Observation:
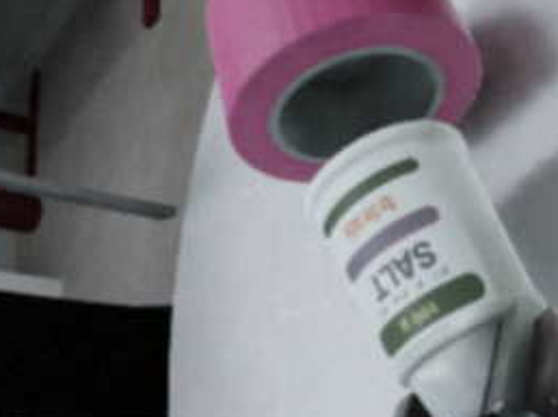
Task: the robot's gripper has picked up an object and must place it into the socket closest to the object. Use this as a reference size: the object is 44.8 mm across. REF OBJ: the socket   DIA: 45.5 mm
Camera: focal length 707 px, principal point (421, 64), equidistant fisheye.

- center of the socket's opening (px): (359, 110)
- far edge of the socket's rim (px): (373, 150)
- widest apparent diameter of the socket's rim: 163 px
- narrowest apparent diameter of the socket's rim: 95 px
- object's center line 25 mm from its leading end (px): (426, 255)
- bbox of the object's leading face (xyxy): [302, 118, 461, 225]
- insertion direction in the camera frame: [-0.33, -0.73, 0.60]
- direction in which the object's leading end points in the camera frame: [-0.43, -0.70, 0.57]
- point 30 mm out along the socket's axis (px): (392, 200)
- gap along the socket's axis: 22.7 mm
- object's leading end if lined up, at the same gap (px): (383, 177)
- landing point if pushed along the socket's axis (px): (359, 108)

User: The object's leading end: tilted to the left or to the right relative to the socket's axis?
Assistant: left

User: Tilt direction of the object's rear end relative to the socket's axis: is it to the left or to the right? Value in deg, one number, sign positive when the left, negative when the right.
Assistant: -6

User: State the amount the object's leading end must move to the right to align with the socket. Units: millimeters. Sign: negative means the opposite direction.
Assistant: -0.4

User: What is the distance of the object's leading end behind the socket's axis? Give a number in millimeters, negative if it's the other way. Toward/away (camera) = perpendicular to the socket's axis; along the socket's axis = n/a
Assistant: -0.7
